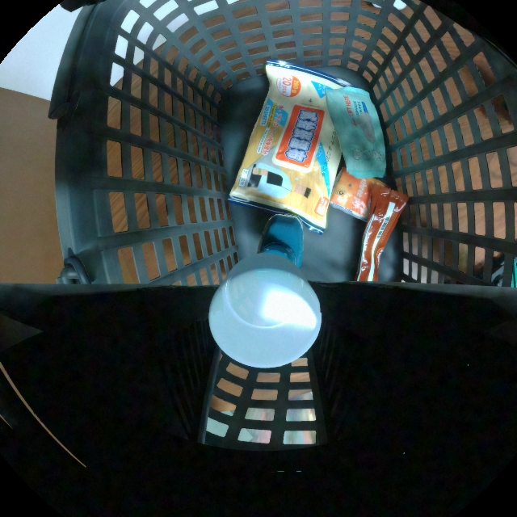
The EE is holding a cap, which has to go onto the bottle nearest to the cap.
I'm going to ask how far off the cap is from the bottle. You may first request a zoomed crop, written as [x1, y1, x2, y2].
[180, 210, 330, 360]
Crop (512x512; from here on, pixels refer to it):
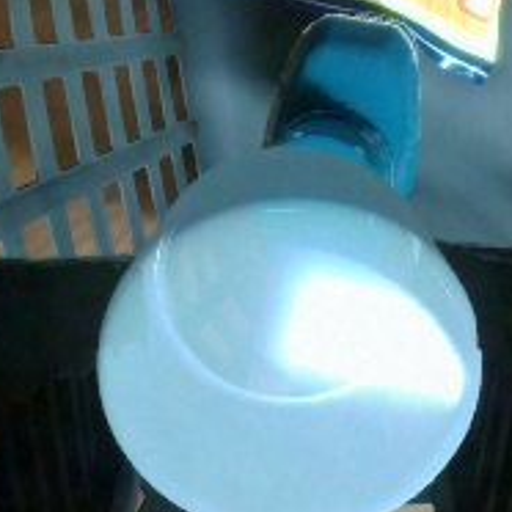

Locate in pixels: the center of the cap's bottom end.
(290, 284)

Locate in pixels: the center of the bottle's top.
(314, 200)

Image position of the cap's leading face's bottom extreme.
(289, 408)

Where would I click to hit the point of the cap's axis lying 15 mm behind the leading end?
(289, 335)

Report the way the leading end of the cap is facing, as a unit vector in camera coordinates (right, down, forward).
[0.03, -0.19, 0.98]

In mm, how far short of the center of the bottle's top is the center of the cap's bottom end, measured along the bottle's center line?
62 mm

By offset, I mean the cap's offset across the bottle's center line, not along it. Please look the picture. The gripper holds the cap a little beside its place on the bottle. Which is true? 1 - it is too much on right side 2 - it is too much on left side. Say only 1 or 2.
1

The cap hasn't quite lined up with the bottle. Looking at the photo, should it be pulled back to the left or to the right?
It should be pulled back to the left.

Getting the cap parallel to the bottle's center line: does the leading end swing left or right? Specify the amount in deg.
9° right

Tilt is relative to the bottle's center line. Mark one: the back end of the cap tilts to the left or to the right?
right

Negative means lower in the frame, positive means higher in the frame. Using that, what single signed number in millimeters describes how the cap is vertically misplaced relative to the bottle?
+5 mm

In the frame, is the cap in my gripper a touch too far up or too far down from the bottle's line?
up
